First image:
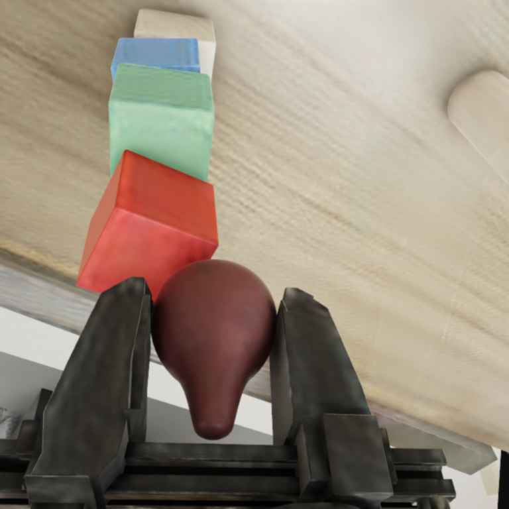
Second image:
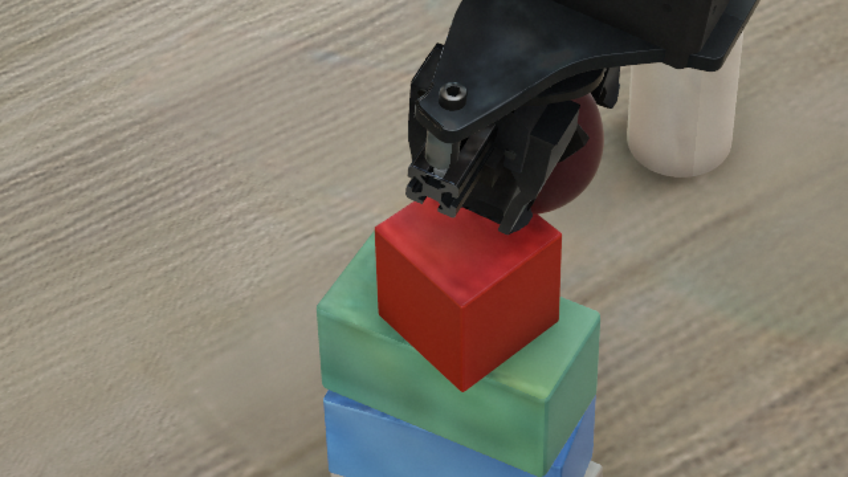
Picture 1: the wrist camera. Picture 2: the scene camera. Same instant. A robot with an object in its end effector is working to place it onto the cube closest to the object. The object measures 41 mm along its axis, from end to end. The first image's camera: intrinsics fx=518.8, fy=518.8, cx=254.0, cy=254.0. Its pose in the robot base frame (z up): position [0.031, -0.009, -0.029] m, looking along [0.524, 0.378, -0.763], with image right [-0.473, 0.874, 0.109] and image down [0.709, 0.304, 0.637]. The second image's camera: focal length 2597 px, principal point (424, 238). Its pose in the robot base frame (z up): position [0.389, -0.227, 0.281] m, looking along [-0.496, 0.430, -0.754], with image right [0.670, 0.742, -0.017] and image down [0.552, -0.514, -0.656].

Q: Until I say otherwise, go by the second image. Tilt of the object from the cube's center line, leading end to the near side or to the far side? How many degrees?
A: 3° to the far side

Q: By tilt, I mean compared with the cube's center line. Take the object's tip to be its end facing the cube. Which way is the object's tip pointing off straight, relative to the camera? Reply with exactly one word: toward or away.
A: away

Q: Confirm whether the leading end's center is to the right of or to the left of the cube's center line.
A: right

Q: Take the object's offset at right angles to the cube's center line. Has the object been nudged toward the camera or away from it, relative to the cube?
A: Away from it

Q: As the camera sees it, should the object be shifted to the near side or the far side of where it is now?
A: the near side
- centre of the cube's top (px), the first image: (147, 265)
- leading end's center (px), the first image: (214, 297)
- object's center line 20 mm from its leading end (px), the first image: (213, 356)
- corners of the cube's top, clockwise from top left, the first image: (110, 204), (221, 243), (177, 315), (74, 287)
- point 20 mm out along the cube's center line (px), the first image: (143, 320)
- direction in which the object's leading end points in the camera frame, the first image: [-0.05, -0.65, 0.76]
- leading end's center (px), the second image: (526, 164)
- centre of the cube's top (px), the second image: (466, 231)
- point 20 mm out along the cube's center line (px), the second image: (466, 168)
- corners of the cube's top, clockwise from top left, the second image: (368, 229), (471, 159), (565, 233), (461, 307)
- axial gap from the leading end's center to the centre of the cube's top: 6.1 mm
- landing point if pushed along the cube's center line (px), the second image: (526, 183)
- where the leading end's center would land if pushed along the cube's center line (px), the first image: (213, 282)
